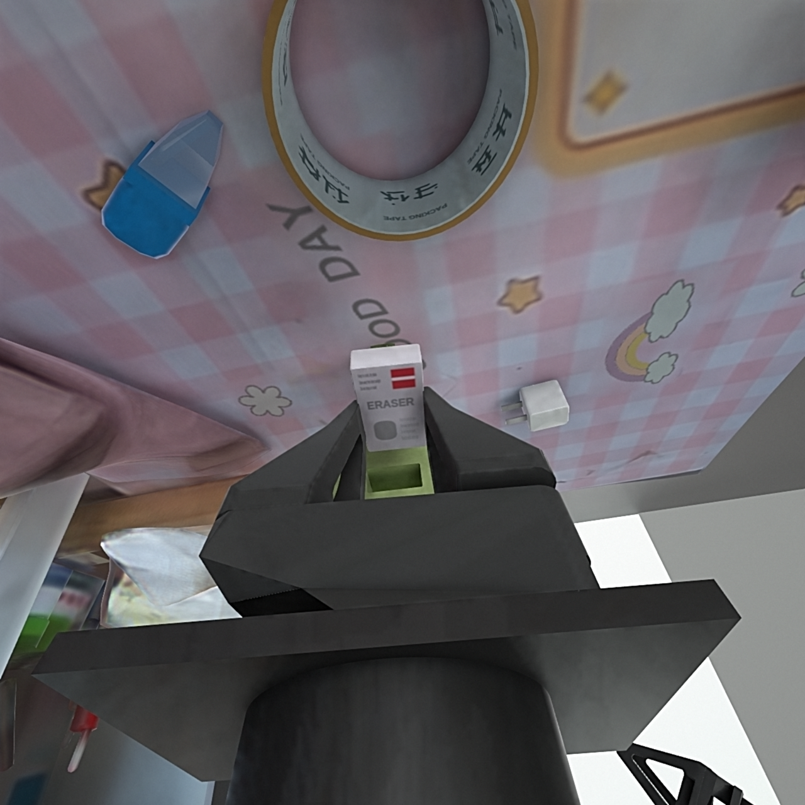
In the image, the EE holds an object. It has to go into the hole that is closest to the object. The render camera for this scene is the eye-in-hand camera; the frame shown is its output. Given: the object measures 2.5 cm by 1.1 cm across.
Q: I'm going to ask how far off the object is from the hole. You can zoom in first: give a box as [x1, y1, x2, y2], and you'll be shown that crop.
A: [340, 310, 540, 510]
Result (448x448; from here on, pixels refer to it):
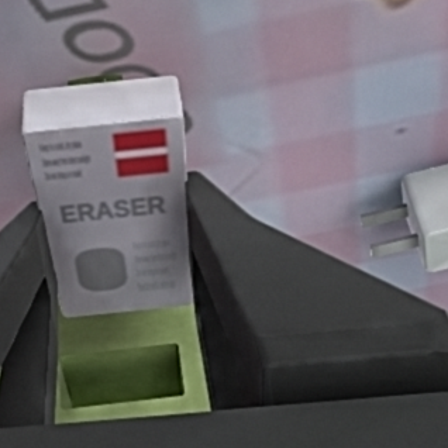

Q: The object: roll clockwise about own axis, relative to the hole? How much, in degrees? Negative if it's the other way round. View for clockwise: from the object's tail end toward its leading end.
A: 1

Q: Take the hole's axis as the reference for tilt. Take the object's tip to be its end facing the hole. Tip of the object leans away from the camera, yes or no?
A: No

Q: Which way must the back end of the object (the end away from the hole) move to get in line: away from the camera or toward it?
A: Toward it

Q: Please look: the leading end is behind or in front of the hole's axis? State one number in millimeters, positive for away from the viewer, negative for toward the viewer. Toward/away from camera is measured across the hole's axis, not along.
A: 1

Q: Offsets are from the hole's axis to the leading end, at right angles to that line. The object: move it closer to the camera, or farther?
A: Closer
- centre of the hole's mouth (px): (120, 375)
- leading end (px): (127, 290)
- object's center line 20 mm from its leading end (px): (117, 218)

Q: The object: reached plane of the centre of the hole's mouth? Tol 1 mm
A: no
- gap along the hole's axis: 32 mm
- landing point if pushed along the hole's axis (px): (138, 369)
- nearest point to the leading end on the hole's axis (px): (106, 297)
